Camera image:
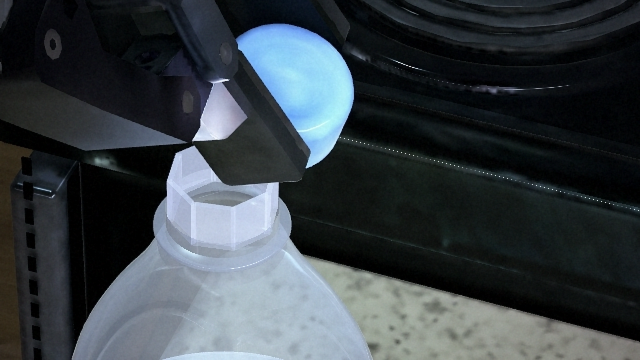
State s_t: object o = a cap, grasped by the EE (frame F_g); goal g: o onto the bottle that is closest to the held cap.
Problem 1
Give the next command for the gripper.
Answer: Tilt the cap's tail end 13.5° left and 18.9° away from the camera, pivoting on its bottom. Shift the cap 11.6 mm left. Then guide it straight on.
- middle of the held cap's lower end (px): (273, 112)
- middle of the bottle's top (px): (223, 173)
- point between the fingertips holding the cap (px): (289, 108)
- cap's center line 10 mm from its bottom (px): (284, 89)
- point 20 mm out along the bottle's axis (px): (223, 108)
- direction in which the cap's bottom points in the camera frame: [-0.26, 0.49, 0.83]
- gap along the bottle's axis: 19.6 mm
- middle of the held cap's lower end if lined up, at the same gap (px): (223, 109)
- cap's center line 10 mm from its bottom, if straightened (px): (273, 78)
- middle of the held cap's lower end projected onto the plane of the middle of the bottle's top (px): (272, 176)
